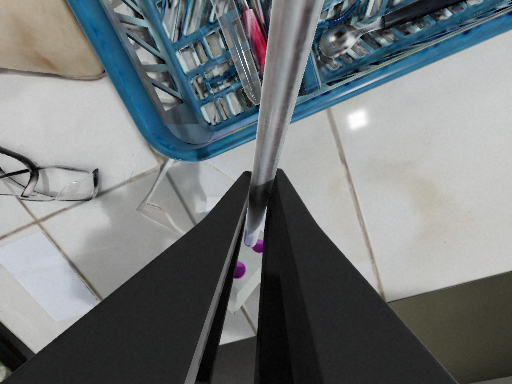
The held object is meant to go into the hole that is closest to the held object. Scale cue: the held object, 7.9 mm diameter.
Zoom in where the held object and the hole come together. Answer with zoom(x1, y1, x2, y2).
zoom(170, 190, 290, 310)
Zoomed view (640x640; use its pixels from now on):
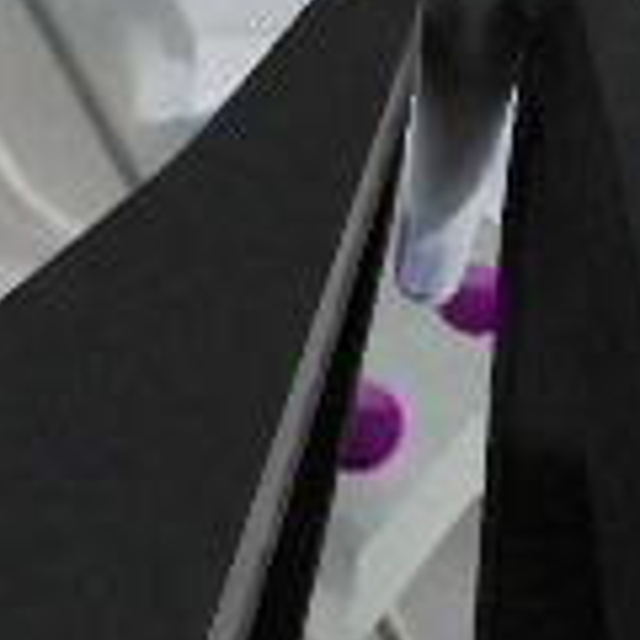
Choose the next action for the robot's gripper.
Swing the held object's tail end 12° away from the viewer, pivoting on its leading end. Move the held object 5.9 mm to the left. Then guide it straight in.
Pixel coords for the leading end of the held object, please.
[427, 273]
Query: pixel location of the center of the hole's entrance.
[358, 425]
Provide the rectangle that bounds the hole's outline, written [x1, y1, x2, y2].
[314, 383, 401, 469]
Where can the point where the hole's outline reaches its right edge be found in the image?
[402, 431]
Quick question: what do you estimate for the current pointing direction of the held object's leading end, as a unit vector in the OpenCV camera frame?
[-0.10, 0.59, 0.80]
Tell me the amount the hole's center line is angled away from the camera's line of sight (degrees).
25
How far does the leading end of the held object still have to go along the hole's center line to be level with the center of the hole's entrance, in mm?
39.8 mm
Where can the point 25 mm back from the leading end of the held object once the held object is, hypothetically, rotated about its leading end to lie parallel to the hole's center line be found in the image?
[453, 129]
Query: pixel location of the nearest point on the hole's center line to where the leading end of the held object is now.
[376, 267]
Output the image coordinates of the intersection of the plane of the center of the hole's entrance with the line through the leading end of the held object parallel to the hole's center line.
[399, 429]
